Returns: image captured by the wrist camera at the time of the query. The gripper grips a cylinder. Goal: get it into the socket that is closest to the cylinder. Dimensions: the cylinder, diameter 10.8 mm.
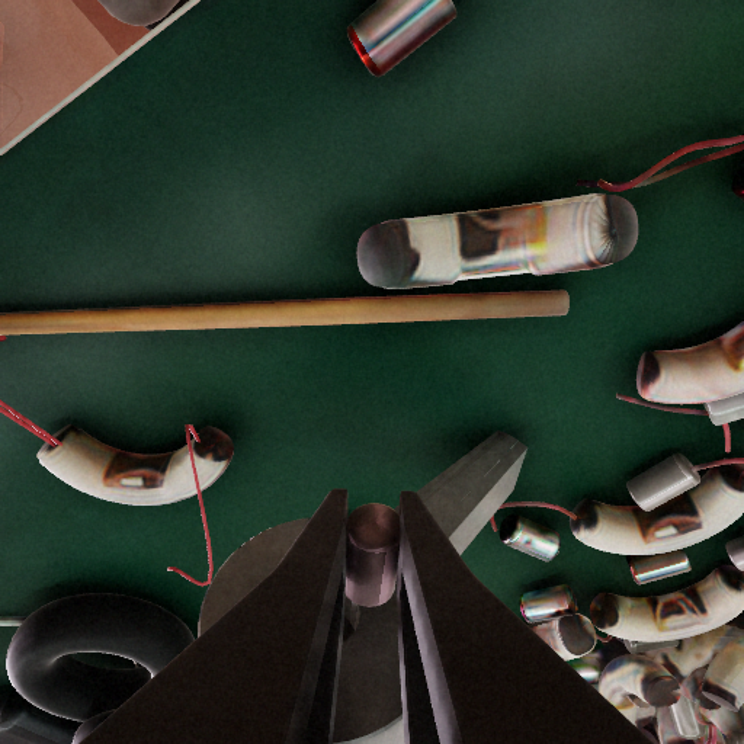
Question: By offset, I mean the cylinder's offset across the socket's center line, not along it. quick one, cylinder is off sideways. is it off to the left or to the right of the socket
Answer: to the right

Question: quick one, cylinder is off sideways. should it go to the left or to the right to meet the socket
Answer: to the left

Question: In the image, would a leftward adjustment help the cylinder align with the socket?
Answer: Yes

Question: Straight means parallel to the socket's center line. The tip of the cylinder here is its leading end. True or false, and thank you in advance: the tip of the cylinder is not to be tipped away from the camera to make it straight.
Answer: False

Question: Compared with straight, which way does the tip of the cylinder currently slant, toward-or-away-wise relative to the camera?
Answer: Toward the camera

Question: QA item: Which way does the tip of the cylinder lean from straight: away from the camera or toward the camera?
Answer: The tip leans 2° toward the camera.
